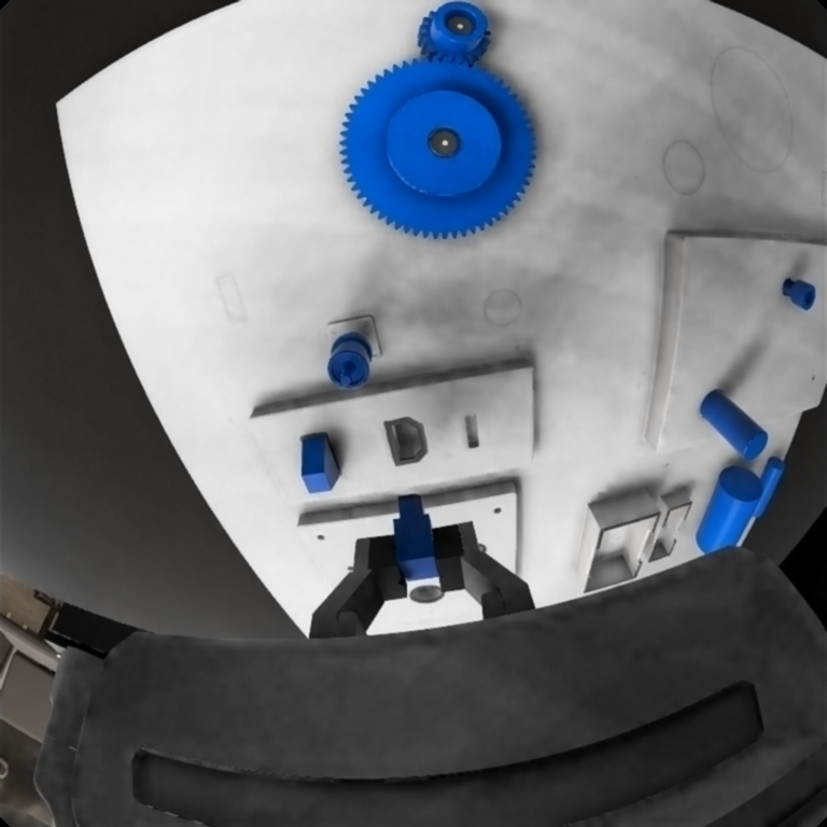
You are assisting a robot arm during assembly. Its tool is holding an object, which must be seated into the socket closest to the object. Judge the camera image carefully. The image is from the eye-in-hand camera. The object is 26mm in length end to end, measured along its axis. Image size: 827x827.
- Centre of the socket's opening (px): (407, 442)
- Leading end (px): (412, 505)
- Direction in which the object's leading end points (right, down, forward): [-0.10, -0.73, 0.68]

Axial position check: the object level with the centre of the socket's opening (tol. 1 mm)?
No
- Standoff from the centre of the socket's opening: 27.4 mm
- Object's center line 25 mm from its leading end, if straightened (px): (416, 558)
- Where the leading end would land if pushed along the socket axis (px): (409, 459)

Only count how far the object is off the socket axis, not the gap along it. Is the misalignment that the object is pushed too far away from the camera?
Yes

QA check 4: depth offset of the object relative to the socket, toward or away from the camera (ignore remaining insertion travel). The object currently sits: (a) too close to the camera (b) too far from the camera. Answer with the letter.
b

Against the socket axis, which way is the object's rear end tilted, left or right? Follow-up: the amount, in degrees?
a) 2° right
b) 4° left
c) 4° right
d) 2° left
a

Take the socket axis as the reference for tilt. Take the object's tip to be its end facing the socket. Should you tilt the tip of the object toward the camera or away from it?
away

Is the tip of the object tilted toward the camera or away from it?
toward
